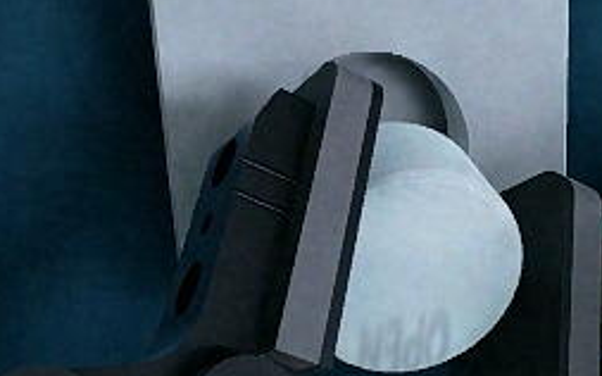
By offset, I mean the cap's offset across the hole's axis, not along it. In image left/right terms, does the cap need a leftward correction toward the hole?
No
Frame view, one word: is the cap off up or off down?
down
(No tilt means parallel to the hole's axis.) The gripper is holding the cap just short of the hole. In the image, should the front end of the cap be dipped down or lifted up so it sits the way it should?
down
